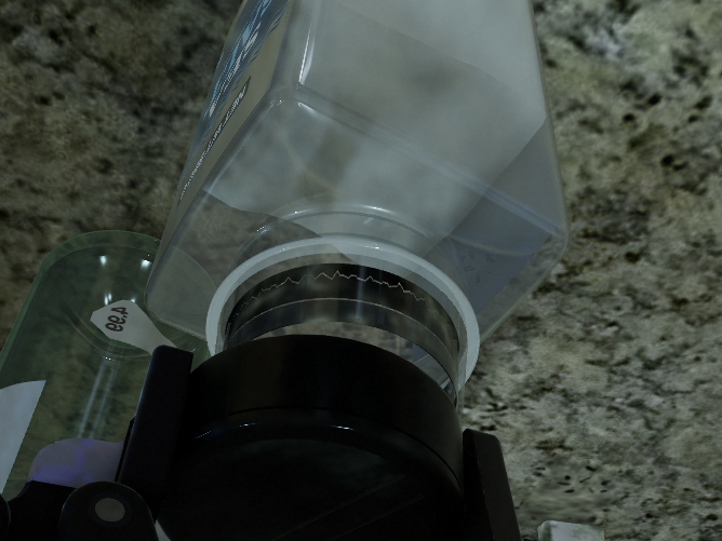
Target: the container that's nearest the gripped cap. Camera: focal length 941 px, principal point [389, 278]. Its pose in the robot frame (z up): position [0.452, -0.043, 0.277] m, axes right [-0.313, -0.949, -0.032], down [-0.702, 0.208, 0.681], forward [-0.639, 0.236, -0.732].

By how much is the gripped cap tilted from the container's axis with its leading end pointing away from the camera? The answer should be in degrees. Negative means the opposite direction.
0

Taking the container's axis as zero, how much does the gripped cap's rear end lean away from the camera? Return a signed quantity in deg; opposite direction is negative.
0

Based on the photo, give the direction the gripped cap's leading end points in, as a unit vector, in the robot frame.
[0.00, 0.00, -1.00]

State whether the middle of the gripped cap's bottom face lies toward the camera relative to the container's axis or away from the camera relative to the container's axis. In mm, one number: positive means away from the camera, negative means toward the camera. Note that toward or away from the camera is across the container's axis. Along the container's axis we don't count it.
2.2

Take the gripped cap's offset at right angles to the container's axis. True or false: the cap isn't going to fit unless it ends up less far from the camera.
True

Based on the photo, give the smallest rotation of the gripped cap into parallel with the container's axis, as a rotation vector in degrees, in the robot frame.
[0, 0, 0]

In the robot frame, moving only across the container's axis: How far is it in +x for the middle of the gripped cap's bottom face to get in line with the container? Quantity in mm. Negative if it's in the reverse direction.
0.6

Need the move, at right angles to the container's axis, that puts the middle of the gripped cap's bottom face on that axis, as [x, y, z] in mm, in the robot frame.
[0.6, -3.8, 0.0]

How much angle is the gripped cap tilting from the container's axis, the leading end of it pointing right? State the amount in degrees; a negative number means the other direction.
0
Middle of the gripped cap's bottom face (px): [317, 432]
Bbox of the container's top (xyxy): [209, 316, 463, 479]
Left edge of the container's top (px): [209, 393]
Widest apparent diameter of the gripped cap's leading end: 291 px
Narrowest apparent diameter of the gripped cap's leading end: 179 px
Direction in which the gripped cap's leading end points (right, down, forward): [0.04, -0.68, 0.73]

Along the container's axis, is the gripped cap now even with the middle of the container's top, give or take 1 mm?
No
